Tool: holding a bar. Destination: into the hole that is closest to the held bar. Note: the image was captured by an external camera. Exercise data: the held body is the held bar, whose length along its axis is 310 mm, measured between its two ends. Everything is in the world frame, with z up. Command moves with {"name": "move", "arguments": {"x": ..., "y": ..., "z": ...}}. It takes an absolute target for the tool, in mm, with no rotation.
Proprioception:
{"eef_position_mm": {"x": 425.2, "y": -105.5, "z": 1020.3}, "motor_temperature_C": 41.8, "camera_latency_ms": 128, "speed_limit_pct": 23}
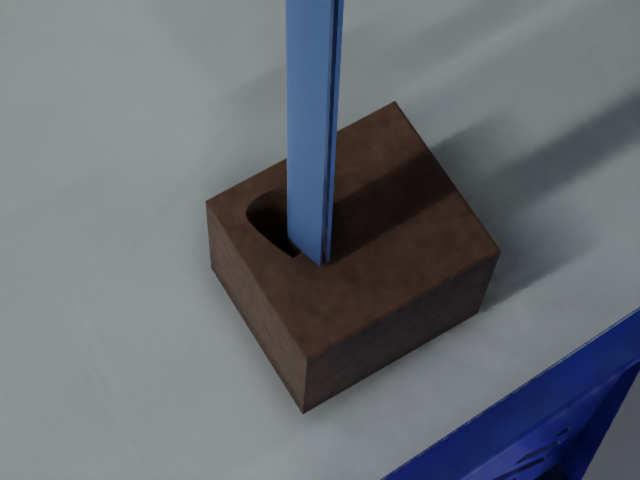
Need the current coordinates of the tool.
{"x": 425.2, "y": -105.5, "z": 1020.3}
